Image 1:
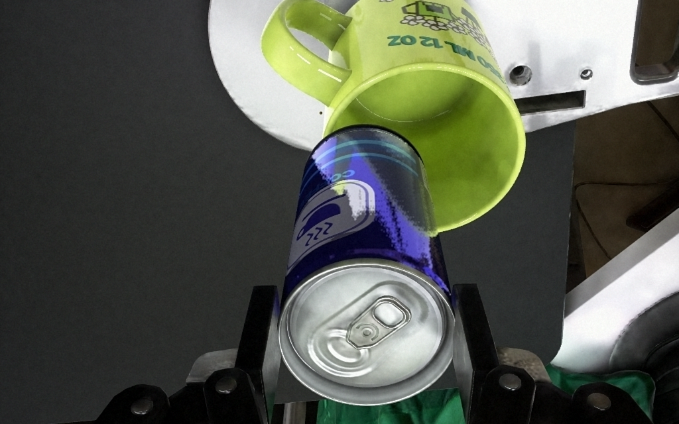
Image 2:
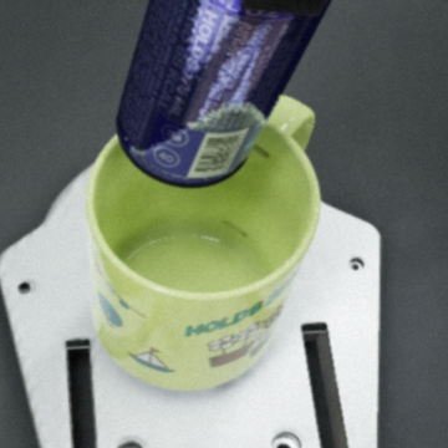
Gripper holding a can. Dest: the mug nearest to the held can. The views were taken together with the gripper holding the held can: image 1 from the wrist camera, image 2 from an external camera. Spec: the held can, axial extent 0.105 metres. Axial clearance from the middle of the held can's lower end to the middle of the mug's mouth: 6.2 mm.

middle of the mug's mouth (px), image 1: (422, 157)
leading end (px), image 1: (364, 181)
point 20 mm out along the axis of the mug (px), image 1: (427, 184)
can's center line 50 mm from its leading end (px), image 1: (365, 241)
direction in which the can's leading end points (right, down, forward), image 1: [0.03, -0.47, 0.88]
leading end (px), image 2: (183, 130)
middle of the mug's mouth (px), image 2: (201, 195)
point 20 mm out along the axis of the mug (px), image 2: (206, 165)
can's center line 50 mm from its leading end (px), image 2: (220, 38)
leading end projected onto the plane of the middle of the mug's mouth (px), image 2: (182, 139)
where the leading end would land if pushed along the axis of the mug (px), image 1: (364, 172)
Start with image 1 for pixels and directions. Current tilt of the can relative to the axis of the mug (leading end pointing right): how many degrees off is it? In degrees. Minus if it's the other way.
0
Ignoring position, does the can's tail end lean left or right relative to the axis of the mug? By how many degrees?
0°
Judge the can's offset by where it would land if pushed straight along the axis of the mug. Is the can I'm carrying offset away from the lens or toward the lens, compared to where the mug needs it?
It's offset away from the lens.
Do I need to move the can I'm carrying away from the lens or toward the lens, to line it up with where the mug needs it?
I need to move it toward the lens.
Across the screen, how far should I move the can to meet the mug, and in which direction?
25 mm to the right
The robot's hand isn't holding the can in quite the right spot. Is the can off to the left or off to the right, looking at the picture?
It's off to the left.
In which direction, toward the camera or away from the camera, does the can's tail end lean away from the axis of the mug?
toward
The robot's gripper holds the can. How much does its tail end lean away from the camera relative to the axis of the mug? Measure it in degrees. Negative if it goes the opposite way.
-10
